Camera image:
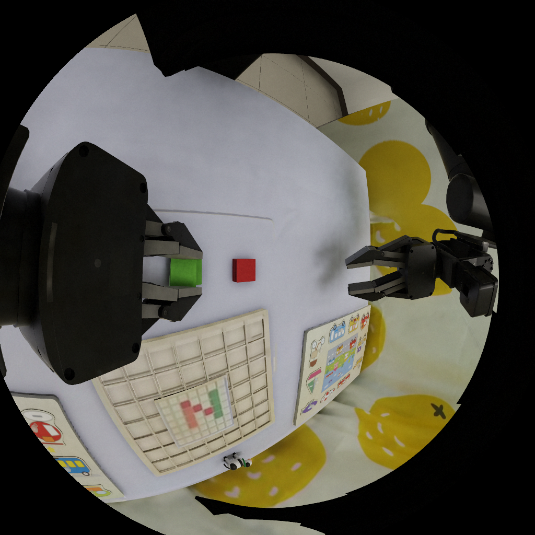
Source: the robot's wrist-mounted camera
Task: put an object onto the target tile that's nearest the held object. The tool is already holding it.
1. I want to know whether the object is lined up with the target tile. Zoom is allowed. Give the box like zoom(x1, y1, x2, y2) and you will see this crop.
zoom(140, 220, 240, 320)
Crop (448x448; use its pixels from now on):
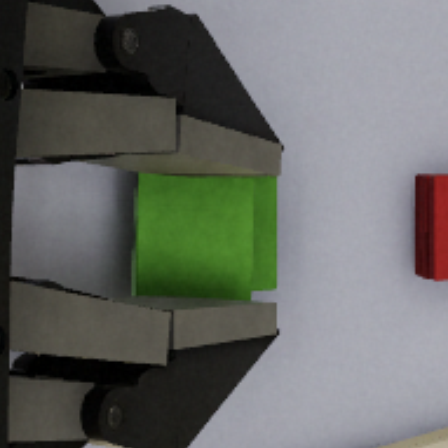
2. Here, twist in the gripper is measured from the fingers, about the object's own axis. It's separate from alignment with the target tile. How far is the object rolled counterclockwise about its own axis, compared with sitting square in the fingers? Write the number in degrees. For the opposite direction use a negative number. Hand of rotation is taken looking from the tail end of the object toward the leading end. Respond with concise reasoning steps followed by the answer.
Across its leading end, its midline runs from (190, 300) to (194, 173)
Square in the fingers, that would run from (190, 300) to (194, 173)
So it's rolled about 0°
Answer: 0
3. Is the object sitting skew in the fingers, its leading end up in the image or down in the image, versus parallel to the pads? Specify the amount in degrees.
Unclear from this view: probably between 14° up and 24° down. I'd look again from closer, or from another side.
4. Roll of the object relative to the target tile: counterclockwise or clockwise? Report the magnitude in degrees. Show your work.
Across its leading end, its midline runs from (190, 300) to (194, 173)
Matched to the target tile, that would run from (194, 300) to (190, 173)
So it's rolled about 4° clockwise
Answer: clockwise, 4°
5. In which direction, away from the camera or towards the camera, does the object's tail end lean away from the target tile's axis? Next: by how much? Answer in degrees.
away, 4°
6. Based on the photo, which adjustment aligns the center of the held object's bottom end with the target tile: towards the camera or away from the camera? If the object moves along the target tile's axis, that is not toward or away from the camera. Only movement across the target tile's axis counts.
away
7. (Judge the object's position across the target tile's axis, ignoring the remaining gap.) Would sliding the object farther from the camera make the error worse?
No
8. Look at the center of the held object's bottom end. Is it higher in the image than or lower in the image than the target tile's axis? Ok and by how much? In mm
lower, 2.4 mm
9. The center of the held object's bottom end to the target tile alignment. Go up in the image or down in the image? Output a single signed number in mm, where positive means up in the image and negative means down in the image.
2.4
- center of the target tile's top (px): (222, 232)
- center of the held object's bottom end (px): (191, 237)
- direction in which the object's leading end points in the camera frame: [-0.72, 0.03, 0.70]
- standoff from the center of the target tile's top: 5.5 mm
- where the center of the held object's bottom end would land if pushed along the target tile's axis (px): (184, 235)
